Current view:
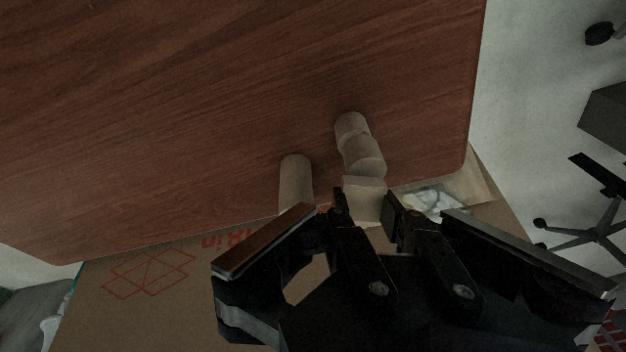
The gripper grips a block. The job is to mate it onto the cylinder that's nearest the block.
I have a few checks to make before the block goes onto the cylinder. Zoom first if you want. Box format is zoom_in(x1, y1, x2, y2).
zoom_in(320, 120, 430, 230)
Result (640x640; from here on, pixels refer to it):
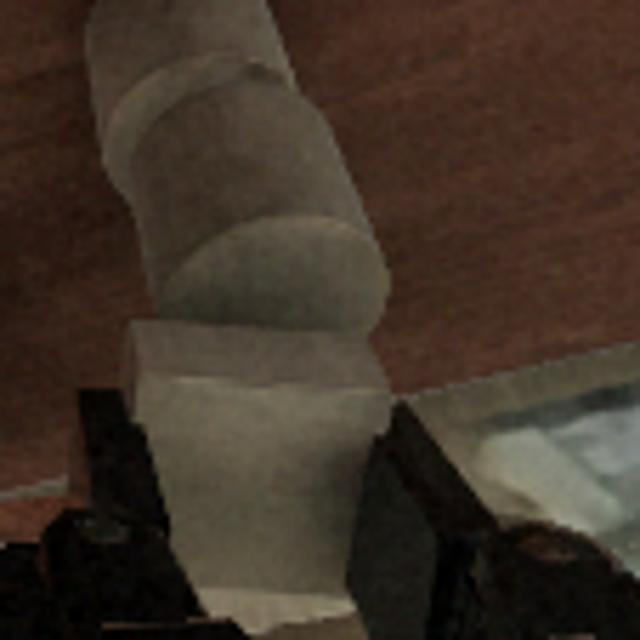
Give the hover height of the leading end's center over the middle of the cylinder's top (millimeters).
7 mm
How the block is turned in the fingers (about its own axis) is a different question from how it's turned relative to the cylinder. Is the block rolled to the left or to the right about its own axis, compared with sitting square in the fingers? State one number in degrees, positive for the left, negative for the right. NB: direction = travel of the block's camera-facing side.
-2
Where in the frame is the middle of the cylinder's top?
(273, 310)
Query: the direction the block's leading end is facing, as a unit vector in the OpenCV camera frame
[0.03, -0.46, 0.89]
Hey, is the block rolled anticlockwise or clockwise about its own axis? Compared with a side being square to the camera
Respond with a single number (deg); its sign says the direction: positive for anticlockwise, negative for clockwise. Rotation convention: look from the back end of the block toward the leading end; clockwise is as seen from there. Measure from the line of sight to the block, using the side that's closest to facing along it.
-22
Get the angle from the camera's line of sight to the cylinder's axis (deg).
44°
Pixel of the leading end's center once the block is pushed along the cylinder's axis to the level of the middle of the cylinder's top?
(219, 386)
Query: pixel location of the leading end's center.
(229, 427)
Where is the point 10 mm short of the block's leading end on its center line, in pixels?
(241, 470)
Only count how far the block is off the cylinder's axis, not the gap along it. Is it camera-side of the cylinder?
No.
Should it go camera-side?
Yes.
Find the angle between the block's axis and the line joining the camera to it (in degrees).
33°
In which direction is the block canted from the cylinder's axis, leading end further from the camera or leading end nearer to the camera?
Further
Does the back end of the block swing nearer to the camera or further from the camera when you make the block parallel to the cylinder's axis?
Further
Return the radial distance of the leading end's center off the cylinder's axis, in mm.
14 mm
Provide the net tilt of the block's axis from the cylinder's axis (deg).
15°
